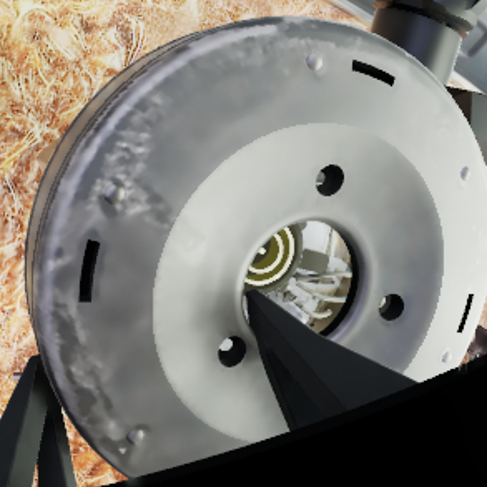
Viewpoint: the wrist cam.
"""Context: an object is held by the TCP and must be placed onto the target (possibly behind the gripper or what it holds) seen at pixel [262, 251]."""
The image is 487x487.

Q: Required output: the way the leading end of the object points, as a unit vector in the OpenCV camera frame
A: [-0.37, -0.32, 0.88]
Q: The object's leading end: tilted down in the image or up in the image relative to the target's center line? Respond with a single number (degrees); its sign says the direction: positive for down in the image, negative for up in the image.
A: 1.1
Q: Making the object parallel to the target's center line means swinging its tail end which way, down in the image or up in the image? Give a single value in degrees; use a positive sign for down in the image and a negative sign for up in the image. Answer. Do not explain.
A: 1.1
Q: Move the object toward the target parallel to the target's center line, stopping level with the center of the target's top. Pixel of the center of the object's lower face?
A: (248, 252)
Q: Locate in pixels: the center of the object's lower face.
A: (272, 268)
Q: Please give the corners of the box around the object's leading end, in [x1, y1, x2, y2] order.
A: [25, 23, 444, 467]
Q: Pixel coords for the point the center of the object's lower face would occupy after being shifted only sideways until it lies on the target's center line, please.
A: (286, 265)
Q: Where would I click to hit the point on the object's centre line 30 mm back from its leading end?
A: (320, 297)
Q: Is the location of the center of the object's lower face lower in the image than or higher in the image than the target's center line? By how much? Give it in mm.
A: Lower, 0.2 mm
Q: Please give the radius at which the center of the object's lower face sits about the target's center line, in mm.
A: 5.2 mm
